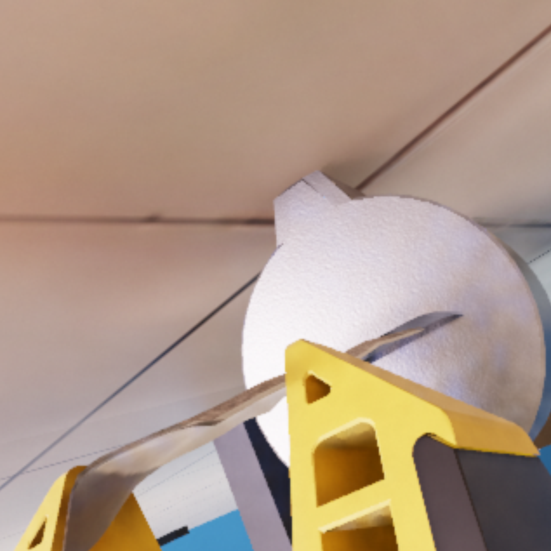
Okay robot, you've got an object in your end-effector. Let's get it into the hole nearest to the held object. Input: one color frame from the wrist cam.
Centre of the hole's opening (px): (374, 350)
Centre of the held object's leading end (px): (340, 365)
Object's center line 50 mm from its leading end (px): (264, 402)
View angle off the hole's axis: 21°
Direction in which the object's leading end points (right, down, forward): [0.43, -0.02, 0.90]
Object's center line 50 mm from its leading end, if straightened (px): (252, 372)
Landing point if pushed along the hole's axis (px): (351, 364)
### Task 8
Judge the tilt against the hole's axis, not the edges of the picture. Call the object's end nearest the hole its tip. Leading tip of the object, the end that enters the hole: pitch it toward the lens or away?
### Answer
Toward the lens
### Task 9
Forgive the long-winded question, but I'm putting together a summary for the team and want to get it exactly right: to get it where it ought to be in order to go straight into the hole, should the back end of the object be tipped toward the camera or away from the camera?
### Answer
Away
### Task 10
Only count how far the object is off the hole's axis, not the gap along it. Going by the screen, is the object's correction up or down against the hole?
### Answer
The correction is up on the screen.
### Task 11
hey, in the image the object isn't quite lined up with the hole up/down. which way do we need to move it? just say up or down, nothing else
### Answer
up
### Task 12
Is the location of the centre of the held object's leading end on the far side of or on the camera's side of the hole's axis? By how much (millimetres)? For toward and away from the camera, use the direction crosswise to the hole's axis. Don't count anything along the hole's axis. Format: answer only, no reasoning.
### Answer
Far side, 8.0 mm
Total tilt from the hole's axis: 8°
